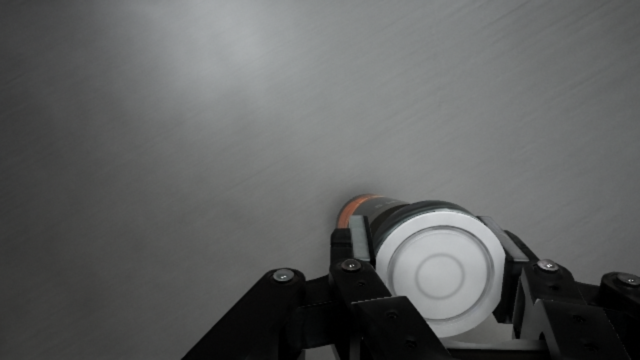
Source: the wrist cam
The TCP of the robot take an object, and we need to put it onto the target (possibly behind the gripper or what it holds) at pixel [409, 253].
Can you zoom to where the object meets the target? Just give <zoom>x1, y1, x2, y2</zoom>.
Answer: <zoom>300, 120, 520, 340</zoom>
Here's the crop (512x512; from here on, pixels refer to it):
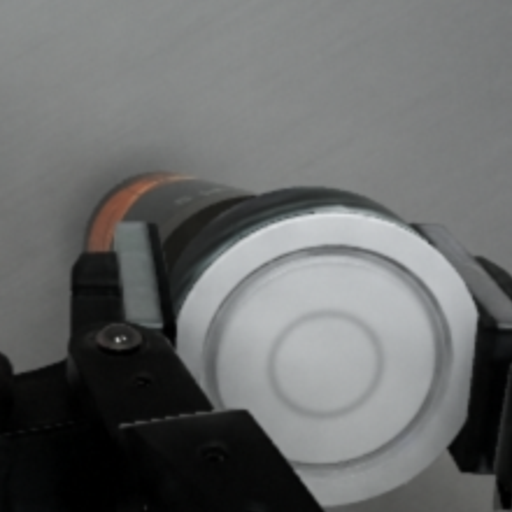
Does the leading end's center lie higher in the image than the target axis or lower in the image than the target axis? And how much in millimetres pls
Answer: Higher, 4.7 mm
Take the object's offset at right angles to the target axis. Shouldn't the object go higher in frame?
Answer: No
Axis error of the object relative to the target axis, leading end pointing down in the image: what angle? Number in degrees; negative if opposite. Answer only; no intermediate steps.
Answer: -11.1
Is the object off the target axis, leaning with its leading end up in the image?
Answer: Yes
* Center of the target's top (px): [253, 310]
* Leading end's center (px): [302, 326]
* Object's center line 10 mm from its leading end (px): [320, 356]
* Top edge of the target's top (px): [254, 194]
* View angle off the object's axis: 26.1 deg
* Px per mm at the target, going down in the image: 5.7
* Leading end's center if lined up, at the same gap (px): [327, 359]
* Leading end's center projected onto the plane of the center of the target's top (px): [233, 283]
